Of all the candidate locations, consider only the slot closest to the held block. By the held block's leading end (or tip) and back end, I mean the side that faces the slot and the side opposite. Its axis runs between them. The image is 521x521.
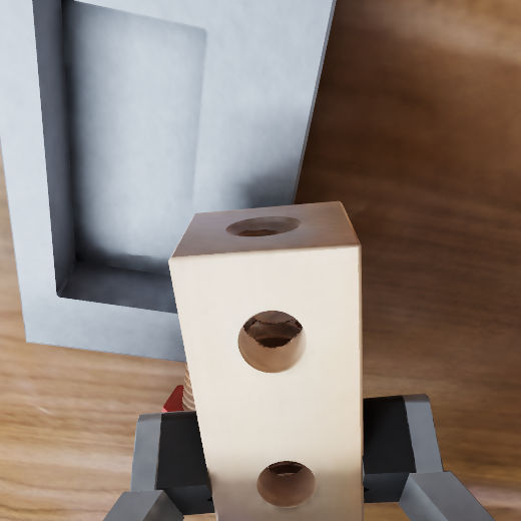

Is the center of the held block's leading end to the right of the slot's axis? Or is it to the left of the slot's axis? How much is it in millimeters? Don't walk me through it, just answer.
Right, 39.2 mm

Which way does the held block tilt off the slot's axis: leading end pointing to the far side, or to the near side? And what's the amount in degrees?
Far side, 9.9°

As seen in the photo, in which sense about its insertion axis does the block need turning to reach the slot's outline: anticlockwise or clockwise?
clockwise

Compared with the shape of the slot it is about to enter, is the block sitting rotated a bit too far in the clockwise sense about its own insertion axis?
No

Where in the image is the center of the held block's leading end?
(279, 345)

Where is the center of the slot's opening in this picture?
(120, 182)

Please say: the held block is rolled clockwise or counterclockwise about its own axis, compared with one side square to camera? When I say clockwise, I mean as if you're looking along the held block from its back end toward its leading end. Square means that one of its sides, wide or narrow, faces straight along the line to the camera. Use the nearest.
Counterclockwise

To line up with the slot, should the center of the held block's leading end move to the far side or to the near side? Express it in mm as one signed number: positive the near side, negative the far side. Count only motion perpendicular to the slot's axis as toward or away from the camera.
22.4

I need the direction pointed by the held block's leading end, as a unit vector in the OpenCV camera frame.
[0.00, -0.50, 0.87]

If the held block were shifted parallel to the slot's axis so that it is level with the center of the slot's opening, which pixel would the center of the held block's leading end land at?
(278, 305)

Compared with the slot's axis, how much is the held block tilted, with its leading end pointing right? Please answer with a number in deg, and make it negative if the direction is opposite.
3.6

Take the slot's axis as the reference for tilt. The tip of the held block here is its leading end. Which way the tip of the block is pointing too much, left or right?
It points too much to the right.

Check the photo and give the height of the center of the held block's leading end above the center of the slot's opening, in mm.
16.5 mm

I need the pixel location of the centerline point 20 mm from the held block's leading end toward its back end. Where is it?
(280, 390)

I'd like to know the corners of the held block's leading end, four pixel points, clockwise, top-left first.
(193, 212), (342, 200), (348, 450), (231, 457)
